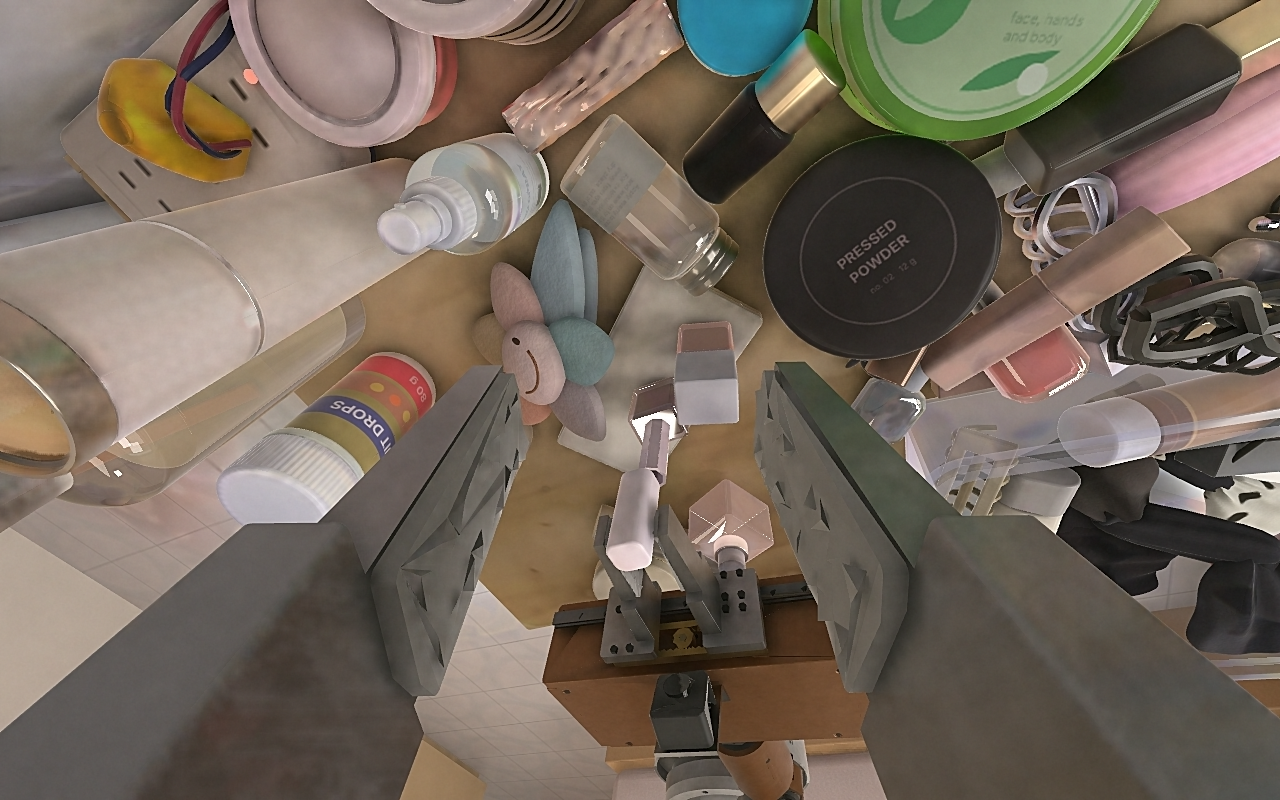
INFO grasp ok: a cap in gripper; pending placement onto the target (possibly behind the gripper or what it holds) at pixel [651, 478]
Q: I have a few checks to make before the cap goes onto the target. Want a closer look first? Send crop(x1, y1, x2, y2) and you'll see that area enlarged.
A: crop(560, 430, 710, 580)
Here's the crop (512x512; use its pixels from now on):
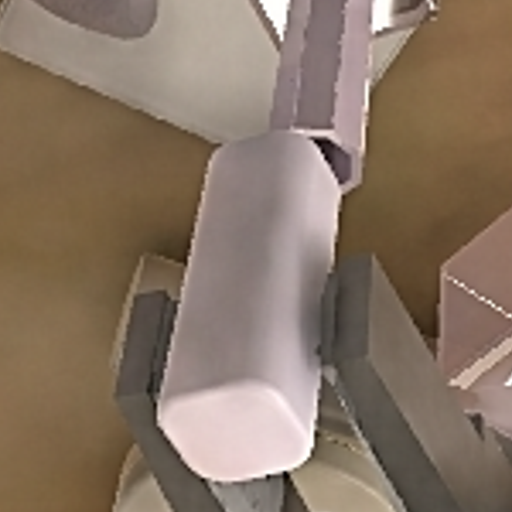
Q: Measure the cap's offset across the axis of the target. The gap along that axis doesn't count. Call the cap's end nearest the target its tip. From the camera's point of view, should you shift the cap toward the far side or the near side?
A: The far side
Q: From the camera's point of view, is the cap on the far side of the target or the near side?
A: The near side
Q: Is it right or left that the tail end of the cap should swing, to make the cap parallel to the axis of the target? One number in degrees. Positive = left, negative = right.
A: 0
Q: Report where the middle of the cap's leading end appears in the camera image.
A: [274, 177]
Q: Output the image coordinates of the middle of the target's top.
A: [313, 165]
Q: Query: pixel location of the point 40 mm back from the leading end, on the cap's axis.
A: [237, 411]
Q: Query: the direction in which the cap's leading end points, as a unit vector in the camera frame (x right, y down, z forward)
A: [0.11, -0.54, 0.84]
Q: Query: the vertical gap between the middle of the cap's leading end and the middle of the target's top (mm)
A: 5.2 mm
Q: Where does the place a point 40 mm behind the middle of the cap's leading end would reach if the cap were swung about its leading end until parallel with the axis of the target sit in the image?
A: [239, 415]
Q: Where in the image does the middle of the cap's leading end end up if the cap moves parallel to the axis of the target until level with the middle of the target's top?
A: [278, 152]
